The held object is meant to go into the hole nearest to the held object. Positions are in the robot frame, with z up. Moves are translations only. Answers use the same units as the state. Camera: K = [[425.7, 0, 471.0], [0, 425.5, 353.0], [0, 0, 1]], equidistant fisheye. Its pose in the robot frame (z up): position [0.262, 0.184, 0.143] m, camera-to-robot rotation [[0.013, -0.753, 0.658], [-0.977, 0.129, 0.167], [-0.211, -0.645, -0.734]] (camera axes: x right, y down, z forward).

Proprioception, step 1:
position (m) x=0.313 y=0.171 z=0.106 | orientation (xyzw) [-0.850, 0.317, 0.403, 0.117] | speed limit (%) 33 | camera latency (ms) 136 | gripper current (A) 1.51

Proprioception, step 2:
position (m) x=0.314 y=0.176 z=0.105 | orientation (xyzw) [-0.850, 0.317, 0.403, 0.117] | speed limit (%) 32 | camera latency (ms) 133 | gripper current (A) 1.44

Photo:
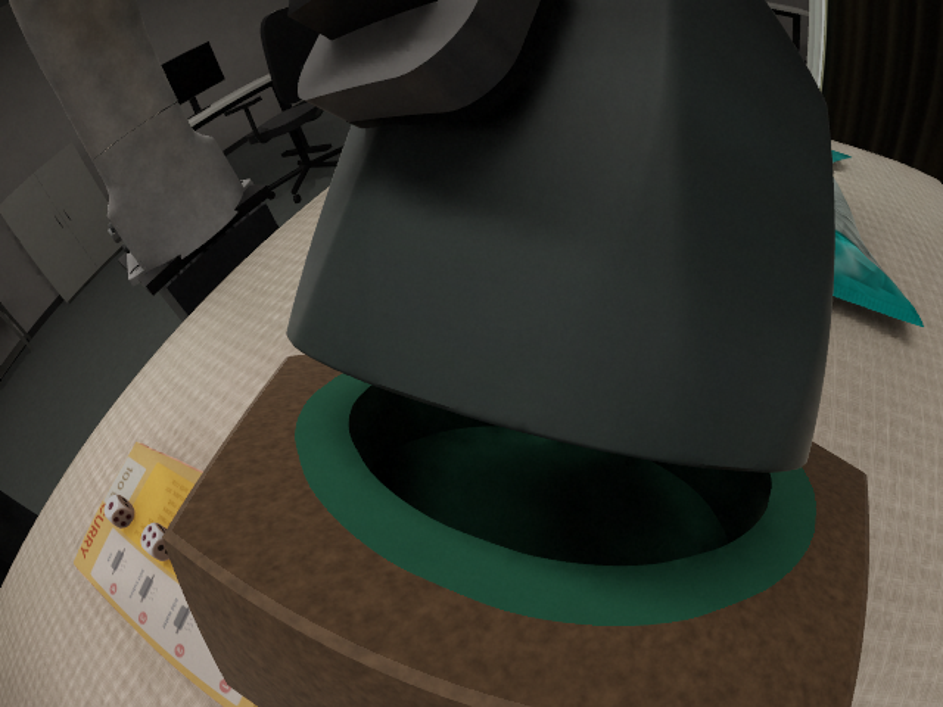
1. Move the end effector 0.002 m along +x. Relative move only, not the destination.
x=0.002 y=0.000 z=0.000
